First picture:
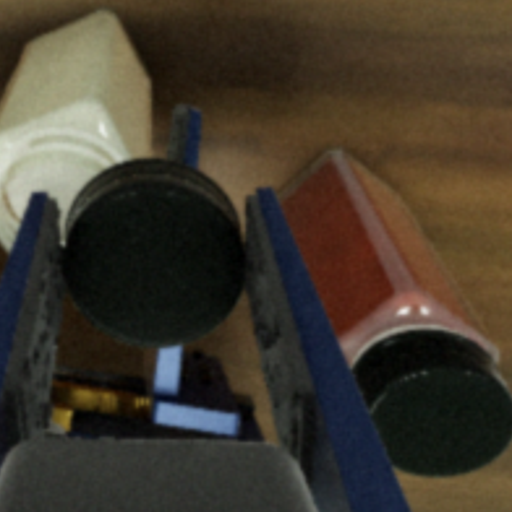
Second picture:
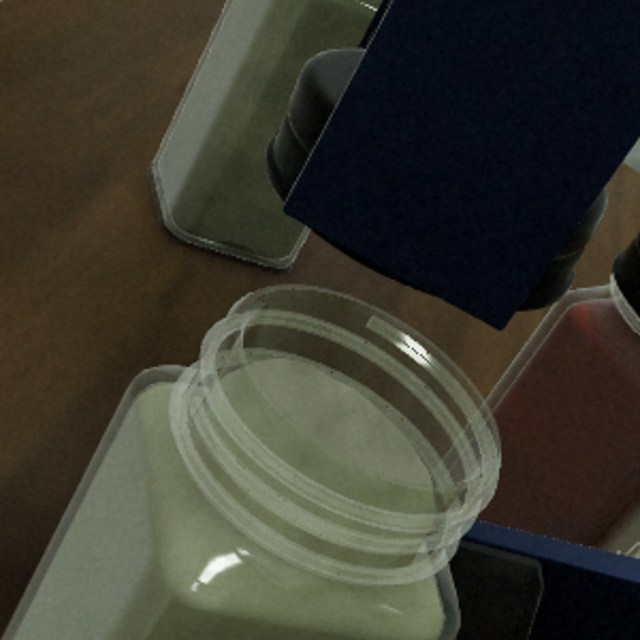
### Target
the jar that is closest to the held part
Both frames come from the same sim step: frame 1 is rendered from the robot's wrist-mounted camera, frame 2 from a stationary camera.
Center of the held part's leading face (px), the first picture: (152, 238)
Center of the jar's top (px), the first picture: (57, 219)
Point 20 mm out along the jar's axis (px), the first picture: (46, 274)
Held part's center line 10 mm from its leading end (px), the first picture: (153, 263)
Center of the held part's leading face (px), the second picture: (419, 216)
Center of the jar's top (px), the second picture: (371, 382)
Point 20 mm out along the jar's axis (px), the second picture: (461, 243)
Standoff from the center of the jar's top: 10.5 mm
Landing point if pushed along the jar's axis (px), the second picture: (379, 281)
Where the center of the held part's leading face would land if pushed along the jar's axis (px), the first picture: (151, 211)

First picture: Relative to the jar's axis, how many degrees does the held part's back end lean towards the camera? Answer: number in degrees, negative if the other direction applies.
7

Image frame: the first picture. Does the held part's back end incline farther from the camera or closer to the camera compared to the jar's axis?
Closer

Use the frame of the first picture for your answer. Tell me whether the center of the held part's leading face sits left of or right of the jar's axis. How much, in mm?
Right, 23.5 mm

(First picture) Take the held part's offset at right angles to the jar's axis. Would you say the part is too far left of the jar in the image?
No

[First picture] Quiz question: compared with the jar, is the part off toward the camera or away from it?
Toward it

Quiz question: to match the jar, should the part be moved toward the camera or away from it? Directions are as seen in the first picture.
Away from it

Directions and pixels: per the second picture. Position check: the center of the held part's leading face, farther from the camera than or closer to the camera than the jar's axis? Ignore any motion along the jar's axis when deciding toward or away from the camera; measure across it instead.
Farther

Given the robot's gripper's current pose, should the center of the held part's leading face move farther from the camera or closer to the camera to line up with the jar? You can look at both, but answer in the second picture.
Closer
